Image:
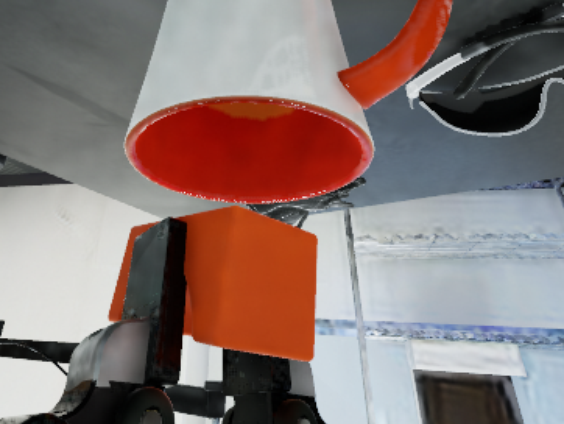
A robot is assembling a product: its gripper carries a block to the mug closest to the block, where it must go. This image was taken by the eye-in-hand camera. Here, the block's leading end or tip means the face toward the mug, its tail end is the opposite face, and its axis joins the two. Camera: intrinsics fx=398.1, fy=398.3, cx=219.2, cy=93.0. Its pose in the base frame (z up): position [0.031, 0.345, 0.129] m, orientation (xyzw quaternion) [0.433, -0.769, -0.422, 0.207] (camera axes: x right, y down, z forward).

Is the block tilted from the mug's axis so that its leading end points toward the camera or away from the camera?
Toward
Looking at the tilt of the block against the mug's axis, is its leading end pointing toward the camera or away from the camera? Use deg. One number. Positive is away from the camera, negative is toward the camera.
-3
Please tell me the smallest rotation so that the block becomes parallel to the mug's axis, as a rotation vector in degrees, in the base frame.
[7, -1, 0]
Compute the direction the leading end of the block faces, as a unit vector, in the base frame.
[-0.02, -0.12, -0.99]
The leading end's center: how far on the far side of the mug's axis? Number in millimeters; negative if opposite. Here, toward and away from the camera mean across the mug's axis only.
-10
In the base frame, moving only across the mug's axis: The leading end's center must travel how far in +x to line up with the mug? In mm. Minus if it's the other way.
-14
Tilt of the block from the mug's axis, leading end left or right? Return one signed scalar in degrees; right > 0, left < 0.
+6
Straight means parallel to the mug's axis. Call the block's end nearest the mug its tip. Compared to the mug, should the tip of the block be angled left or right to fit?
Left.
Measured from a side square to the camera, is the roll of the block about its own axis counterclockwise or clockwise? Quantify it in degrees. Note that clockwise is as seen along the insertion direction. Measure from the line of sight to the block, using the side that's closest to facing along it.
33° clockwise
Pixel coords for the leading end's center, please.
[213, 229]
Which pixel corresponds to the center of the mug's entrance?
[246, 164]
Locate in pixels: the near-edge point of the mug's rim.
[252, 104]
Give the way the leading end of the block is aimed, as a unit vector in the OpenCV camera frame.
[0.16, -0.85, 0.51]
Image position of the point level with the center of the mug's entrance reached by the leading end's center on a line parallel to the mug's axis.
[217, 151]
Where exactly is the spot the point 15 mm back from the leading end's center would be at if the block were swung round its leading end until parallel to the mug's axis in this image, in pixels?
[210, 281]
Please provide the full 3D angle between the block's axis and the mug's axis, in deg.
7
